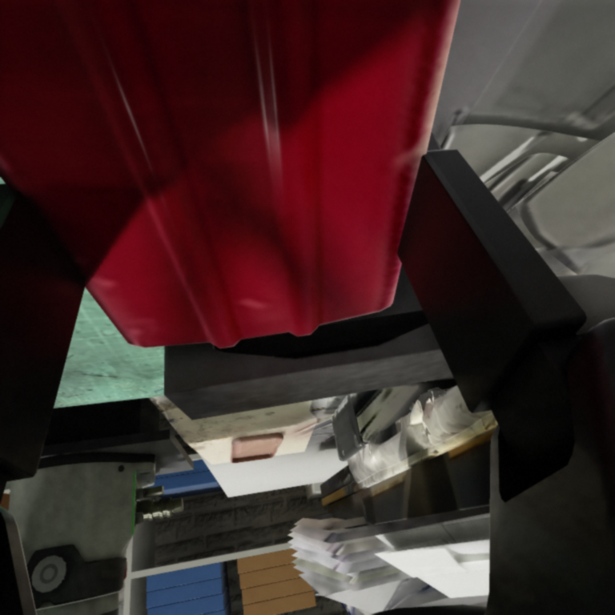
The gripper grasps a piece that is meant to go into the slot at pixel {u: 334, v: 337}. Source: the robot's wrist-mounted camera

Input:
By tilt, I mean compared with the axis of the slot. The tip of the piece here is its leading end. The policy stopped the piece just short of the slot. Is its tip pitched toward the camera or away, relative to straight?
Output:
Its tip is pitched toward the camera.

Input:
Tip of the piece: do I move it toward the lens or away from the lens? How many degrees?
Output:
Away from the lens, 7°

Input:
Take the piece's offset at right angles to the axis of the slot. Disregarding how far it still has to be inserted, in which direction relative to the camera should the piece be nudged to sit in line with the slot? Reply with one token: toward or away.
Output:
away

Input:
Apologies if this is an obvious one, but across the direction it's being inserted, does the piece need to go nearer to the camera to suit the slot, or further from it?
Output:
further

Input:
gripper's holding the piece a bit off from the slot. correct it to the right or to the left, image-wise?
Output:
to the right

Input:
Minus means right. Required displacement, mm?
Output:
-17.2 mm
